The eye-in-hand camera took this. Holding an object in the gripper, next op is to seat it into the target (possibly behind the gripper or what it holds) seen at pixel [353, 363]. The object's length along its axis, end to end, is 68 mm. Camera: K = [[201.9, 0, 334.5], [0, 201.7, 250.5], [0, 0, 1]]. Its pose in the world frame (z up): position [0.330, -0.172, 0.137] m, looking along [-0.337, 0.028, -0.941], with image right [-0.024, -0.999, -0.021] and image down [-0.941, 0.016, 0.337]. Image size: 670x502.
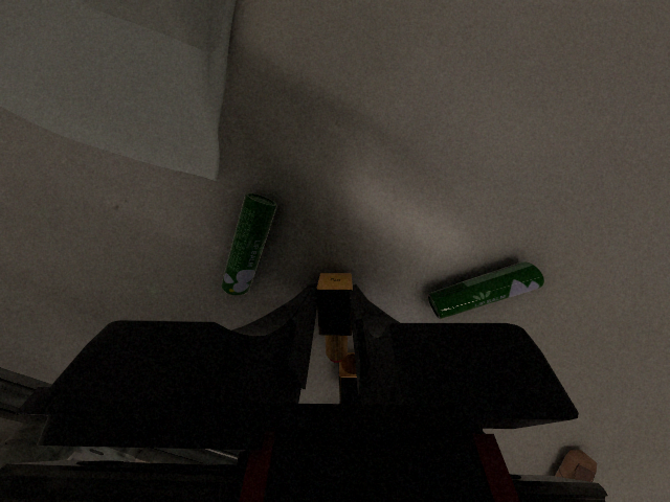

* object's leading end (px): (336, 356)
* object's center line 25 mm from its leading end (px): (336, 331)
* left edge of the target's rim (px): (341, 363)
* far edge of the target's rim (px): (352, 353)
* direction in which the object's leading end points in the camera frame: [0.02, 0.94, 0.35]
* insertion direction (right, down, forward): [0.02, 0.94, 0.34]
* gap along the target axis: 10 mm
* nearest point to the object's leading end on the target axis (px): (353, 354)
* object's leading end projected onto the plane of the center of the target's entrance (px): (336, 365)
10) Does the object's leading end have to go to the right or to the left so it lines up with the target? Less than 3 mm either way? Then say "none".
right
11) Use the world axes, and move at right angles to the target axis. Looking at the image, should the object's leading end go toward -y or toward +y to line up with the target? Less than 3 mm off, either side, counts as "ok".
-y
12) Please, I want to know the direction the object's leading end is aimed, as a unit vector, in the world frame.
[-1.00, 0.01, -0.01]
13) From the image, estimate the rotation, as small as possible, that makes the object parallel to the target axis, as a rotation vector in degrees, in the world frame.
[0, 1, 0]
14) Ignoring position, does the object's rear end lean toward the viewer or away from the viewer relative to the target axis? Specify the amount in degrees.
1° toward
